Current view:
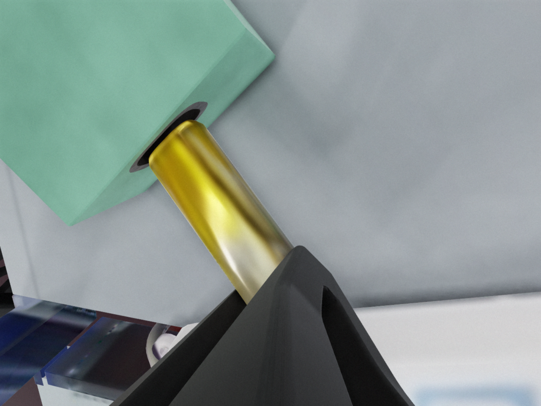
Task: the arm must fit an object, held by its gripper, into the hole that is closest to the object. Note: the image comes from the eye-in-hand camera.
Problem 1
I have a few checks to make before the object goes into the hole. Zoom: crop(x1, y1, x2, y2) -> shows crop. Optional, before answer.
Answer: crop(50, 40, 280, 270)
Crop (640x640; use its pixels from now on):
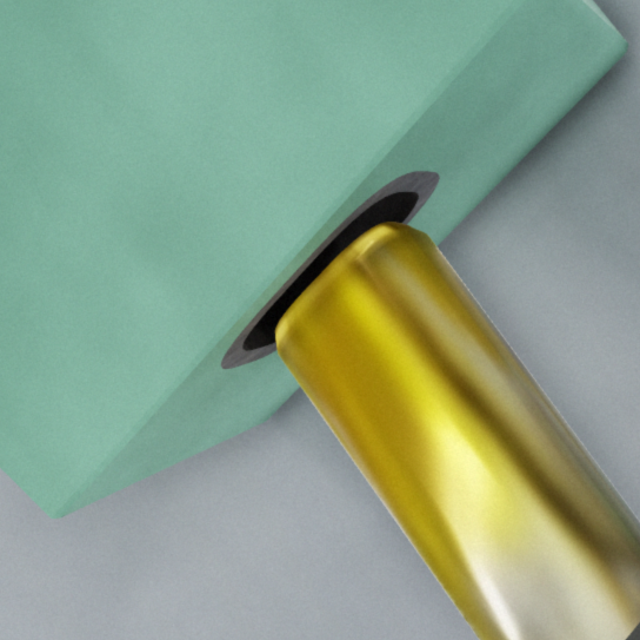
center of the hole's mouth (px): (331, 273)
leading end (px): (340, 278)
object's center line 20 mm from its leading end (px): (447, 426)
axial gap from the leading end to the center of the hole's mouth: 1 mm
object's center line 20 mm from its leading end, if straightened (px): (466, 418)
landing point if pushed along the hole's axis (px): (333, 271)
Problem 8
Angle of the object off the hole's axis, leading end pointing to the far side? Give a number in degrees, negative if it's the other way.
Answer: 11.6
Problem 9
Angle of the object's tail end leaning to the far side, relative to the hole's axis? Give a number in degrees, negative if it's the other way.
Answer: -11.6
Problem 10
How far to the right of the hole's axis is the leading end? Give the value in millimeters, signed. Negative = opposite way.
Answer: 0
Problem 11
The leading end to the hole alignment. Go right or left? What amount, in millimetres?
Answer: 0 mm
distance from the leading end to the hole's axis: 0 mm
